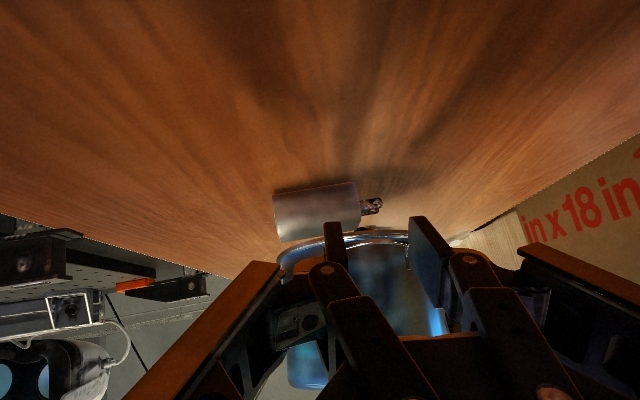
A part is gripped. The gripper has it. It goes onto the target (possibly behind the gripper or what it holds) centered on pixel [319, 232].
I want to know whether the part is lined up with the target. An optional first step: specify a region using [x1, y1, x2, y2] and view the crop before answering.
[200, 150, 450, 400]
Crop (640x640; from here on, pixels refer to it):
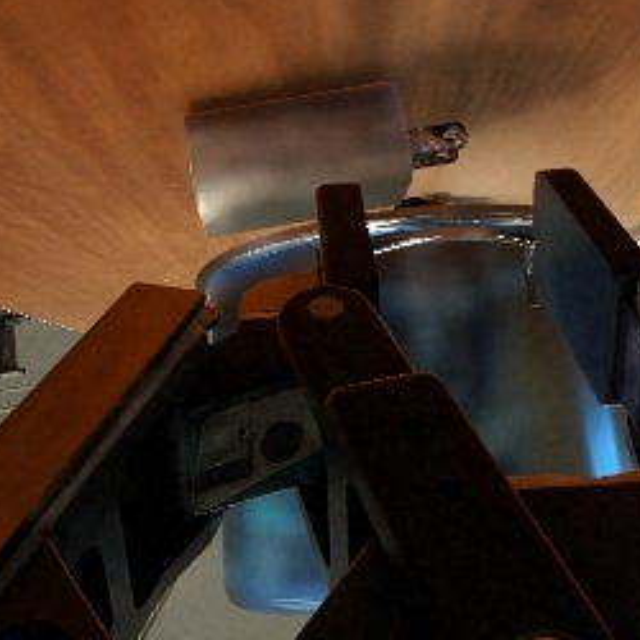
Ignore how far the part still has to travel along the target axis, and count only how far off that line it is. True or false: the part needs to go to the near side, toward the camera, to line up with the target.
True
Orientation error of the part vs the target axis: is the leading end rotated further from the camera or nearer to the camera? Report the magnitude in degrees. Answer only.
Further, 6 degrees
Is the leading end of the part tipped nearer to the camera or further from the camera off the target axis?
Further
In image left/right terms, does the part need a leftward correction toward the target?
Yes
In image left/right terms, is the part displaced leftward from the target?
No
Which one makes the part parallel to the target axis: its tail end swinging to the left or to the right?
Right
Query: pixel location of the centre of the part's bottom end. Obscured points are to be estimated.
x=404, y=266
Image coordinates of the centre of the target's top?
x=306, y=212
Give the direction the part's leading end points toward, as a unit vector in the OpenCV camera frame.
[-0.08, -0.93, 0.37]
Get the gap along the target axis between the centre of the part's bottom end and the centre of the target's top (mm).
15 mm
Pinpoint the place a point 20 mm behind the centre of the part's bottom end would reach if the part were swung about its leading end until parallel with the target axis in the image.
x=422, y=352
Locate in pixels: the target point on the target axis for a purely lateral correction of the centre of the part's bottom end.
x=317, y=276
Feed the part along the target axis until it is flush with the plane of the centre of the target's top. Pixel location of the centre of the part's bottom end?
x=391, y=204
